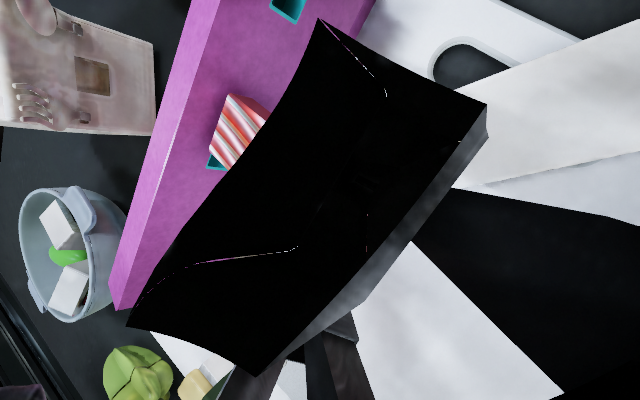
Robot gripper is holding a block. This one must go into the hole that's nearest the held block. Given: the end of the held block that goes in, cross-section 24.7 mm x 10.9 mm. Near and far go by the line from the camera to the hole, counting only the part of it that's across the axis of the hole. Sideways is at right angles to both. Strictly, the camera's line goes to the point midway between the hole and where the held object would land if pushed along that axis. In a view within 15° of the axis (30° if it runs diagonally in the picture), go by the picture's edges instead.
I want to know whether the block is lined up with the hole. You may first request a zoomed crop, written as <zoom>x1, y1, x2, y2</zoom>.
<zoom>140, 30, 310, 200</zoom>
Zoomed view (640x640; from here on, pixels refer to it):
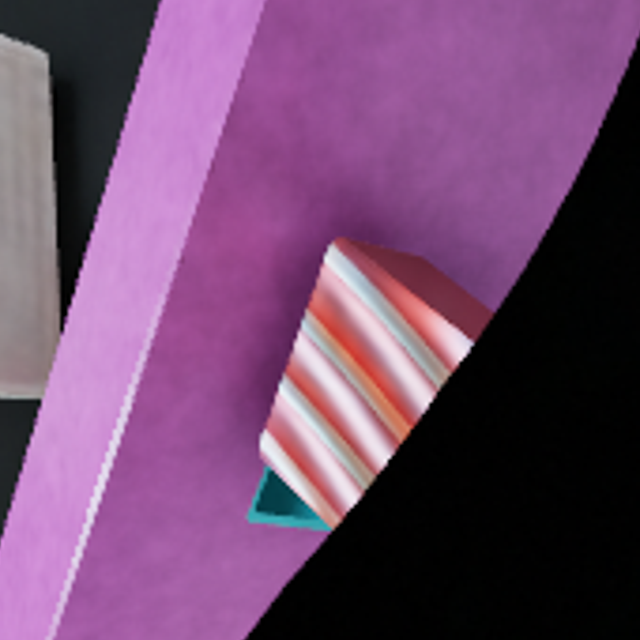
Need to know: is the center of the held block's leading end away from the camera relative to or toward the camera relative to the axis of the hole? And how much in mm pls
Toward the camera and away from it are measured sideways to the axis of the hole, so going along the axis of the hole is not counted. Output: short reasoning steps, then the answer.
Leading end at (335,353), hole at (341,421)
Gap along the axis ≈ 2.5 mm
Pushed straight in, it lands at (324,341)
Its miss has a component of 72.1 px toward the camera
Scale that way ≈ 7.93 px/mm
Offset = 72.1 / 7.93 = 9.1 mm
Answer: toward, 9.1 mm
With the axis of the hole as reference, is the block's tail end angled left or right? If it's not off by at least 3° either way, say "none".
right
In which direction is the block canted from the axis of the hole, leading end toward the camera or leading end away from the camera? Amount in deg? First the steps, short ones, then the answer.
Leading end at (335,353)
10 mm back along its center line: (392,403)
If it were straight, that would be at (378,400)
The difference has a component of 11.7 px away from the camera
At about 8.25 px/mm, that's 11.7 / 8.25 = 1.4 mm
Its tail end leans asin(1.4 / 10) = 8° that way, so its leading end points toward the camera
Answer: toward, 8°
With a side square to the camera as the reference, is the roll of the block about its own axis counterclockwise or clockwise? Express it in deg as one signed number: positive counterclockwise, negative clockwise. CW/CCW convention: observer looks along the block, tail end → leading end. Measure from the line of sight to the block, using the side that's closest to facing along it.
27
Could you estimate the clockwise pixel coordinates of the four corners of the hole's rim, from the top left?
(335,303), (429,330), (345,524), (253,512)
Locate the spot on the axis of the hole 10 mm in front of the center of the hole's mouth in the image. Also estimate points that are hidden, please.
(381,469)
